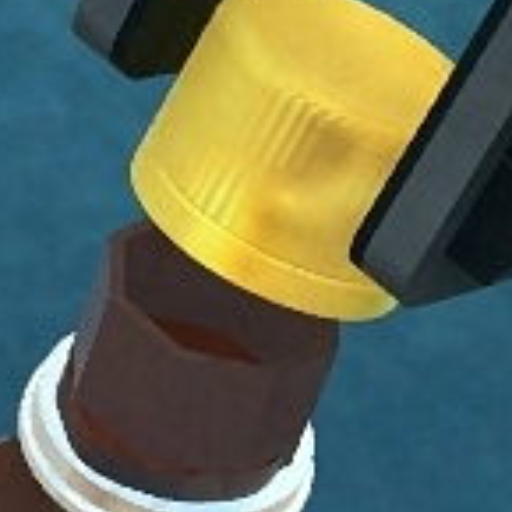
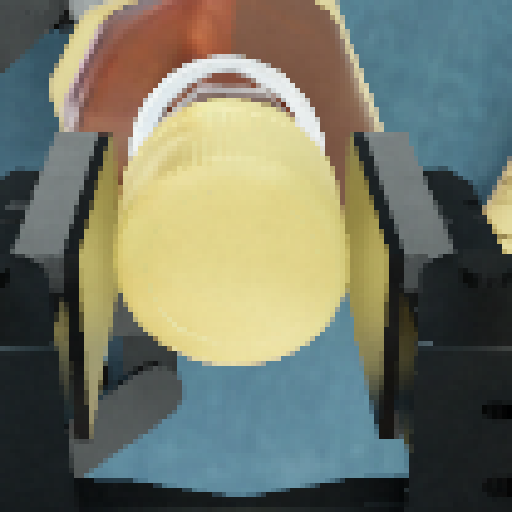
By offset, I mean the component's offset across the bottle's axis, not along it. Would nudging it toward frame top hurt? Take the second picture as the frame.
No
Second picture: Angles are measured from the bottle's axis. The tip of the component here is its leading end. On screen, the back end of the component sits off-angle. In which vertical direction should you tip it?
Up
